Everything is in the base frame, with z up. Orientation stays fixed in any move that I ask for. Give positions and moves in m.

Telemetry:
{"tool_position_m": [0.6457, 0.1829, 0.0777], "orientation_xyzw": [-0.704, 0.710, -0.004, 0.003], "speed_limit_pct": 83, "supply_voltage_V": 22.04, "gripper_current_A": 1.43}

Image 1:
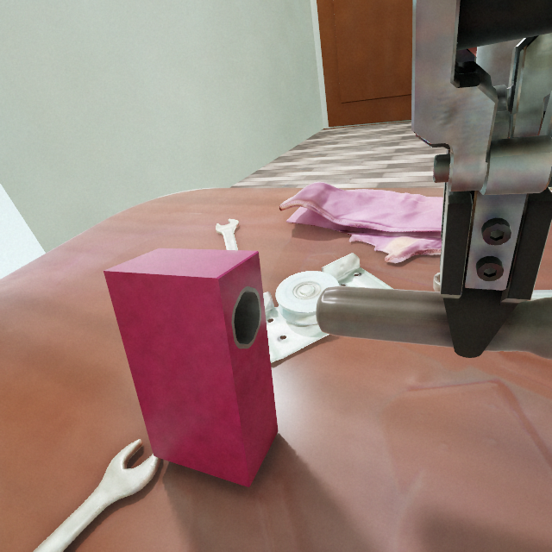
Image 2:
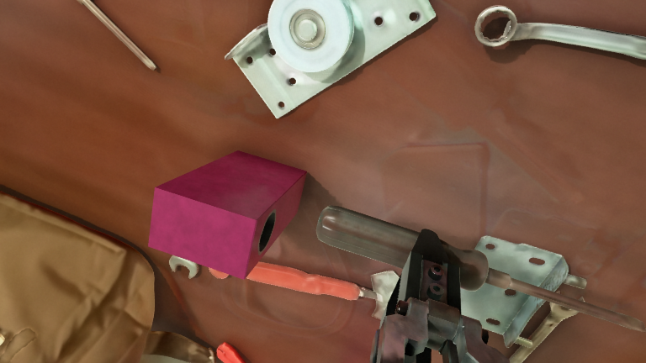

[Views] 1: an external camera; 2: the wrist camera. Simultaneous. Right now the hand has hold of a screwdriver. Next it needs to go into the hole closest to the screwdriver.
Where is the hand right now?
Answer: [0.6457, 0.1829, 0.0777]
